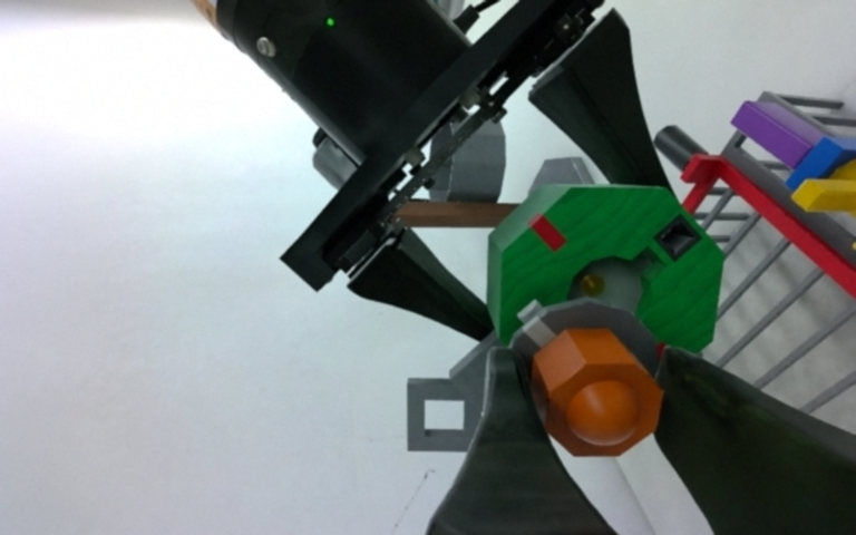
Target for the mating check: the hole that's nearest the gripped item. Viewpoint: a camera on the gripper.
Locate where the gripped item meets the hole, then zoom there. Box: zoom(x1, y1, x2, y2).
zoom(380, 145, 770, 535)
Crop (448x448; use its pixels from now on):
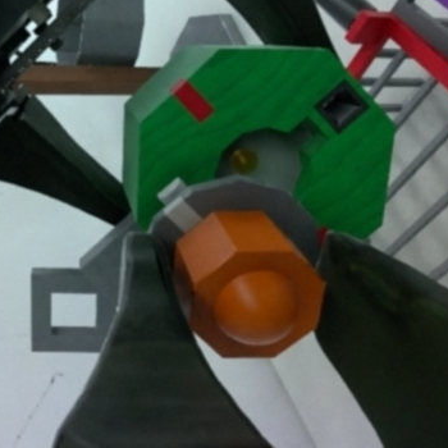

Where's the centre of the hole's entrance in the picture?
[263, 175]

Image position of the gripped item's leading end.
[211, 227]

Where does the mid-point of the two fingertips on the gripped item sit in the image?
[231, 267]

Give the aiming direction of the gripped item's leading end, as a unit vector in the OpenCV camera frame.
[0.00, -0.34, 0.94]

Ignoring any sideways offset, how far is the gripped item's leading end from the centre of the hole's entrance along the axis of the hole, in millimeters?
7.0 mm

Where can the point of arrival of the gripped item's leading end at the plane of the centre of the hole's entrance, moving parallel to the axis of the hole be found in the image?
[204, 218]

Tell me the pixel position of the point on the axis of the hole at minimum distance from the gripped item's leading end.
[273, 182]

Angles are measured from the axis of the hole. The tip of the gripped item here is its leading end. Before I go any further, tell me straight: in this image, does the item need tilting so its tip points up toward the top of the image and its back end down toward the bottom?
No

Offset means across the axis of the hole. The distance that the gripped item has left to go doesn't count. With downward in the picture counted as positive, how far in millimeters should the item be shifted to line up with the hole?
-12.1 mm
